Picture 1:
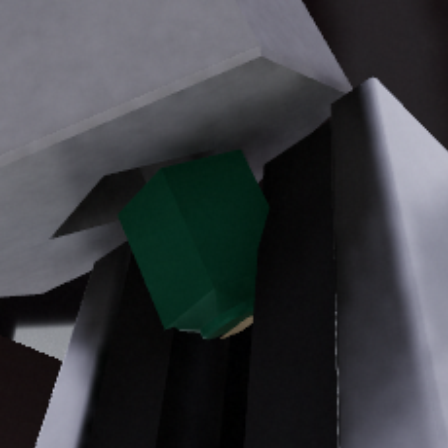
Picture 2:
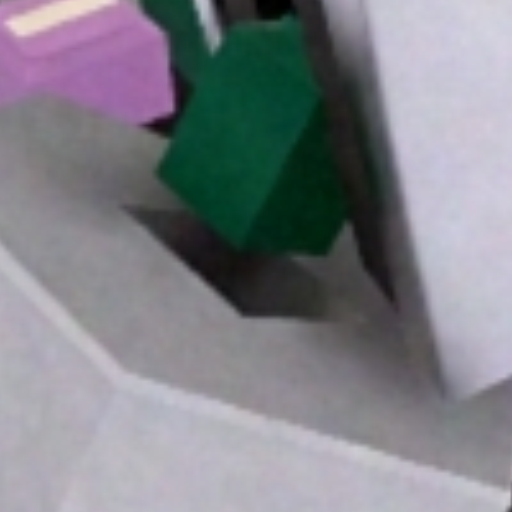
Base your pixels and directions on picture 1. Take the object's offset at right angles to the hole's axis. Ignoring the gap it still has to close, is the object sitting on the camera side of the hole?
Yes

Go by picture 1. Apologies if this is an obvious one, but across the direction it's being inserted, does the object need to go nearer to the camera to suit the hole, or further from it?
further

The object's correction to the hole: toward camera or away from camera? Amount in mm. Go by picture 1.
Away from camera, 1.6 mm.

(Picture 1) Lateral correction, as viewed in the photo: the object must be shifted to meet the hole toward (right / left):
Left

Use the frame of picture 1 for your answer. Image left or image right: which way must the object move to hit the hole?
Image left

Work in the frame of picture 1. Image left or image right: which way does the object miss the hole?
Image right
